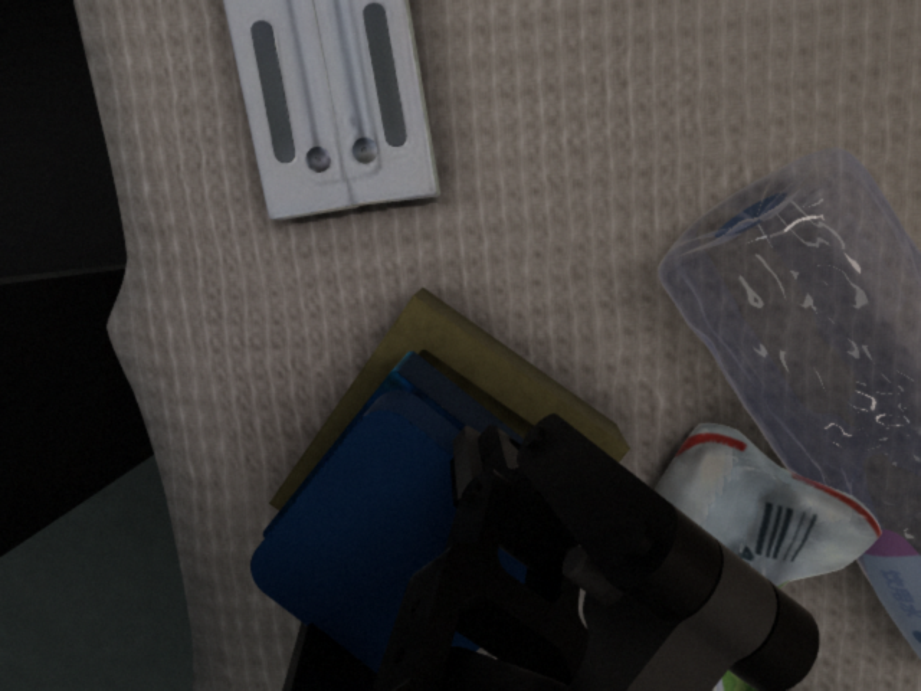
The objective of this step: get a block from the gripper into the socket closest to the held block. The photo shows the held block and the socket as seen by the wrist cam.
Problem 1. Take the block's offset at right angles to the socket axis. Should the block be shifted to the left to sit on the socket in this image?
No
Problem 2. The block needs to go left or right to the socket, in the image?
Right
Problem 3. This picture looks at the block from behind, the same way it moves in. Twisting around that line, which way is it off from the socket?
Clockwise.
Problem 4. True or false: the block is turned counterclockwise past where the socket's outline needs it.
False
